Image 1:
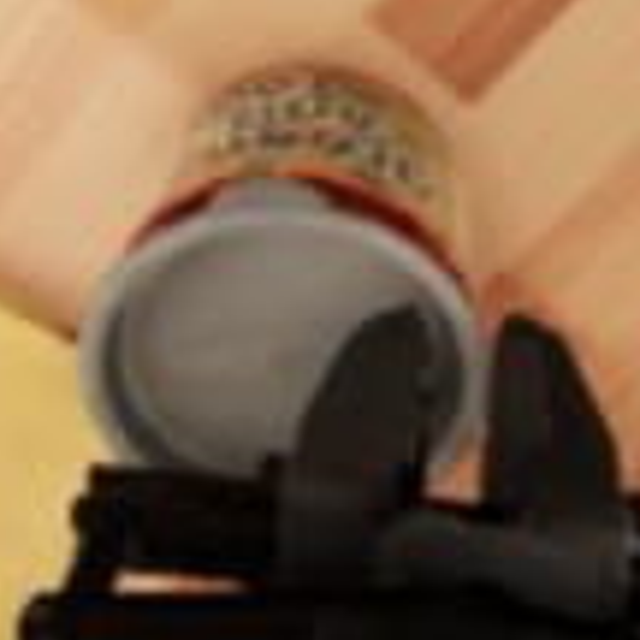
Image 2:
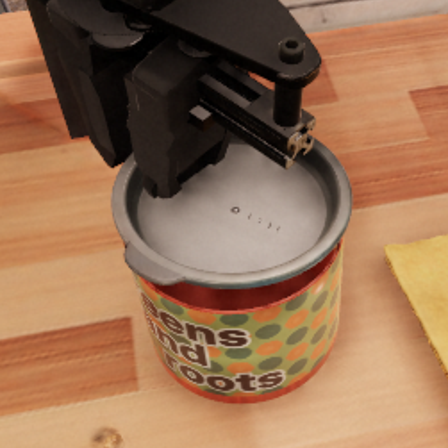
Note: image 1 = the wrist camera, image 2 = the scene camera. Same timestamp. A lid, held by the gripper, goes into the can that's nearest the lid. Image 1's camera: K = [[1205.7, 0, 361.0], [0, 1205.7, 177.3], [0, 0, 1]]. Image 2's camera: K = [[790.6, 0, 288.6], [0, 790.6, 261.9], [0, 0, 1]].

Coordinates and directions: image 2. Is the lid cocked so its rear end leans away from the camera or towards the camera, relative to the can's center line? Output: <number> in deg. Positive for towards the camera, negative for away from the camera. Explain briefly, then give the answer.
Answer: Leading end at x=233, y=208
10 mm back along its center line: x=232, y=182
If it were straight, that would be at x=230, y=184
The difference has a component of 1.6 px away from the camera
At about 2.72 px/mm, that's 1.6 / 2.72 = 0.6 mm
Its rear end leans asin(0.6 / 10) = 3° that way, so its leading end points towards the camera
Answer: -3
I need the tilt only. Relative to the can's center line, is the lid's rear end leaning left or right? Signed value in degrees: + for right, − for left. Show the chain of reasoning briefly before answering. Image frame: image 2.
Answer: Leading end at x=233, y=208
10 mm back along its center line: x=232, y=182
If it were straight, that would be at x=230, y=184
The difference has a component of 2.1 px right
At about 3.68 px/mm, that's 2.1 / 3.68 = 0.6 mm
Its rear end leans asin(0.6 / 10) = 3° that way, so its leading end points left
Answer: 3
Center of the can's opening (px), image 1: x=289, y=339
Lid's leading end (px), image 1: x=286, y=358
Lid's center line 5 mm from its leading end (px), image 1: x=283, y=377
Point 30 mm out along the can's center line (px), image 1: x=272, y=448
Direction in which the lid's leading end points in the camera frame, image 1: [0.03, -0.48, 0.87]
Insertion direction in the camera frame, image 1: [0.03, -0.41, 0.91]
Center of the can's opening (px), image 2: x=234, y=221
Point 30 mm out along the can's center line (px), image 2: x=226, y=146
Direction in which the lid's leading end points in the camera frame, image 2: [-0.04, 0.65, 0.76]
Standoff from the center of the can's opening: 5.5 mm
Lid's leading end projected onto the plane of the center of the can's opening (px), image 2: x=234, y=220
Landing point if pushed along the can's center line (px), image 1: x=289, y=340
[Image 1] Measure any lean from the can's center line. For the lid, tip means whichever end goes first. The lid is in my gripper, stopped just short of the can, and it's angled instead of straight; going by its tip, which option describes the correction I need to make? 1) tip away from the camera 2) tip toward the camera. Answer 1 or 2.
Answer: 1
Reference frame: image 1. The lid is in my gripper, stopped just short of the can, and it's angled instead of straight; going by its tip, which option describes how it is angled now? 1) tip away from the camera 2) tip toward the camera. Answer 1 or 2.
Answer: 2
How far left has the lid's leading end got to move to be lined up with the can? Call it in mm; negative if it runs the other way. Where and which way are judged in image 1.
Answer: 0.0
